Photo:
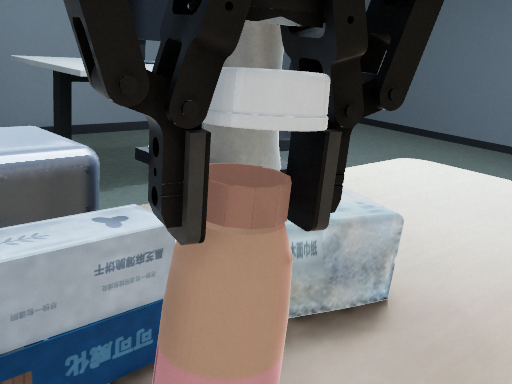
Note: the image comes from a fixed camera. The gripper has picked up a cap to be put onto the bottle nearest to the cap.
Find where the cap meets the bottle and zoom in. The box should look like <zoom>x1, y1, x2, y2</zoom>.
<zoom>130, 30, 360, 260</zoom>
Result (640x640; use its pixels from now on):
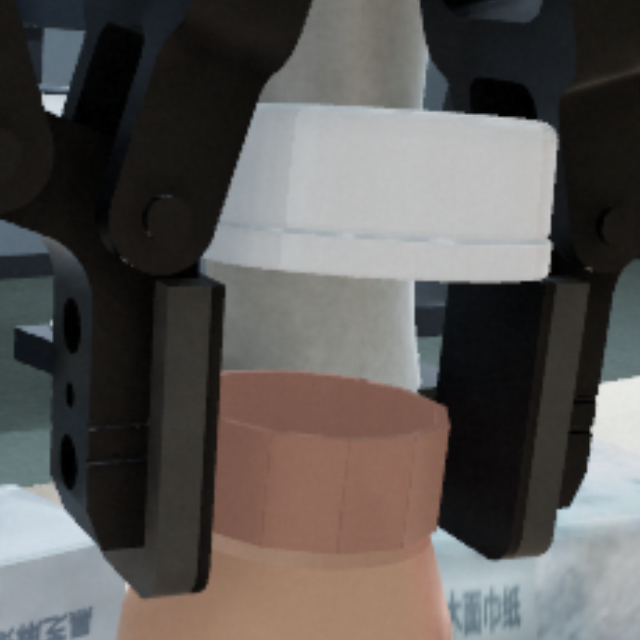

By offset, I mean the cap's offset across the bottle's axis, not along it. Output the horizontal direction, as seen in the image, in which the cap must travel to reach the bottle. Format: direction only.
left

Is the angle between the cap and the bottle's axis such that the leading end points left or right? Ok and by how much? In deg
right, 2°

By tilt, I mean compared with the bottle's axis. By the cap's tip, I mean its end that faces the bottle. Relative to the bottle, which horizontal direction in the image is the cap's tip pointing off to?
Right

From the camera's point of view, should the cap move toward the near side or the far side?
Toward the far side.

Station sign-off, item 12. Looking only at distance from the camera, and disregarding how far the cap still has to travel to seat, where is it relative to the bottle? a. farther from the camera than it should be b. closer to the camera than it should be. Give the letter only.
b

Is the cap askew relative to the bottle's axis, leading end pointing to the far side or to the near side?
near side

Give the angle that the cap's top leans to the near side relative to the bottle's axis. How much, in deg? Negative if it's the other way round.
-5
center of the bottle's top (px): (314, 400)
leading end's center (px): (373, 265)
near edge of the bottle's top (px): (309, 437)
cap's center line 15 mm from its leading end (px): (381, 134)
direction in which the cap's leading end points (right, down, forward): [-0.06, 0.98, 0.19]
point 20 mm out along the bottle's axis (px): (328, 243)
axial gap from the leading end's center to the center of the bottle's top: 0.019 m
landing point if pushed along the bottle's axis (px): (357, 424)
